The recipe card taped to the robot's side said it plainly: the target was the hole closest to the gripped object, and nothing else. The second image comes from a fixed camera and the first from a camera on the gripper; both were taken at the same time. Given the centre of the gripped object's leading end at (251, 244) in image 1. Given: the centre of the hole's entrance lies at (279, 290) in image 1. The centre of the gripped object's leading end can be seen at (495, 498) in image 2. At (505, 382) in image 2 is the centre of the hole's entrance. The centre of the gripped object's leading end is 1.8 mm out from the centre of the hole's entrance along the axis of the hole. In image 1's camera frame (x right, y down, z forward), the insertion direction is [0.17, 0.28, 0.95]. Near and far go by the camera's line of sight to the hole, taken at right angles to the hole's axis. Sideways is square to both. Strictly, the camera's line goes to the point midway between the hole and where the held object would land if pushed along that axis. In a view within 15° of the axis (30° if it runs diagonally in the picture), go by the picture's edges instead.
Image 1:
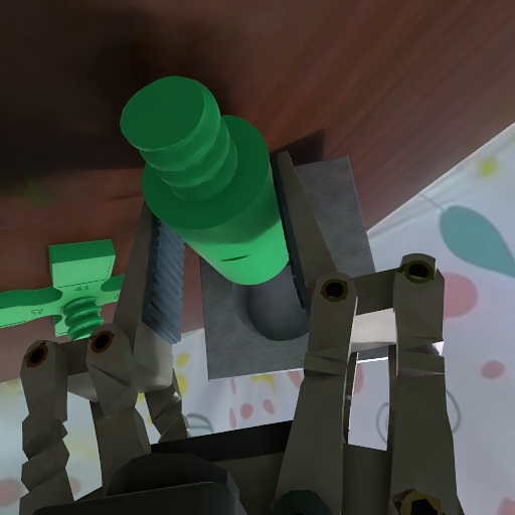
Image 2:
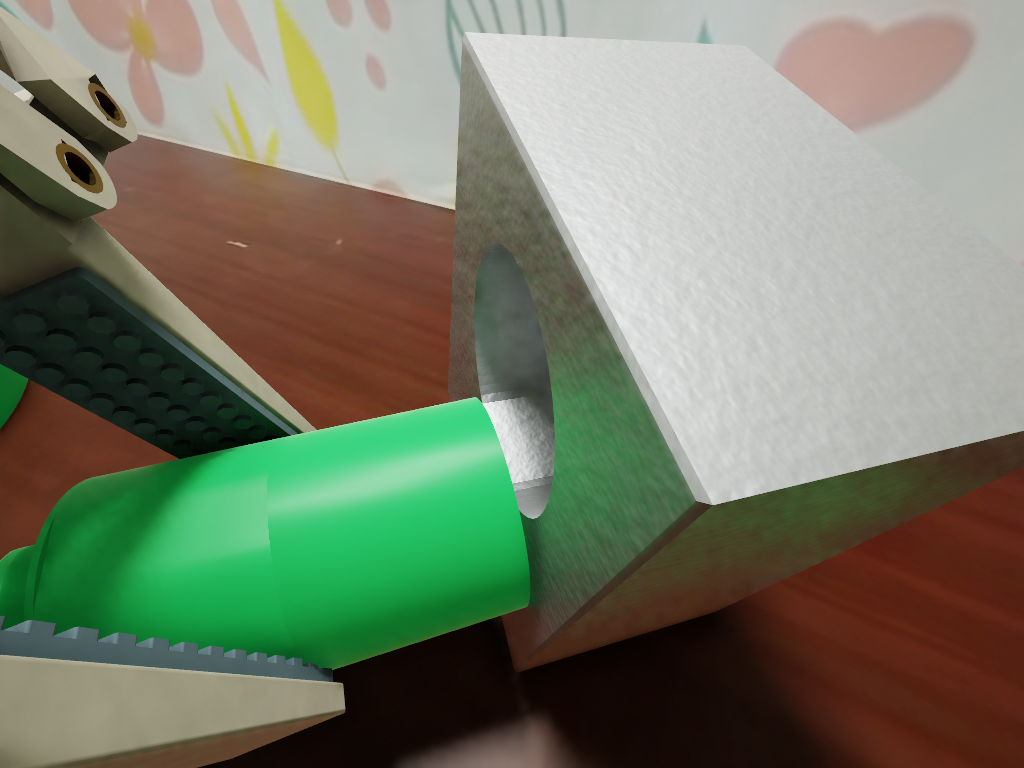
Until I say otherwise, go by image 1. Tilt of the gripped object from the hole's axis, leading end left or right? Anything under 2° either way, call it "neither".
neither

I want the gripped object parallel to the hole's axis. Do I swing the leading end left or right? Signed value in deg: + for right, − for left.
-1

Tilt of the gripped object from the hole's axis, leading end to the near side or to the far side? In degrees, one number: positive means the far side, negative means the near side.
-3

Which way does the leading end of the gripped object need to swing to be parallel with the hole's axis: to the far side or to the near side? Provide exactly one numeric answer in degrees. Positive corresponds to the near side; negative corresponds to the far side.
-3

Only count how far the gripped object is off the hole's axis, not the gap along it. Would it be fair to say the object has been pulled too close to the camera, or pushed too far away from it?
pushed

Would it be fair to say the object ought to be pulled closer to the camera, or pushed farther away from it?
pulled
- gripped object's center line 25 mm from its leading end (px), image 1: (238, 223)
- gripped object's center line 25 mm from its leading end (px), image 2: (369, 531)
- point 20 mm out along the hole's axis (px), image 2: (388, 399)
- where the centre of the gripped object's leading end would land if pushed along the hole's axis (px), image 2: (504, 496)
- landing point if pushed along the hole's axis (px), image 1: (251, 245)
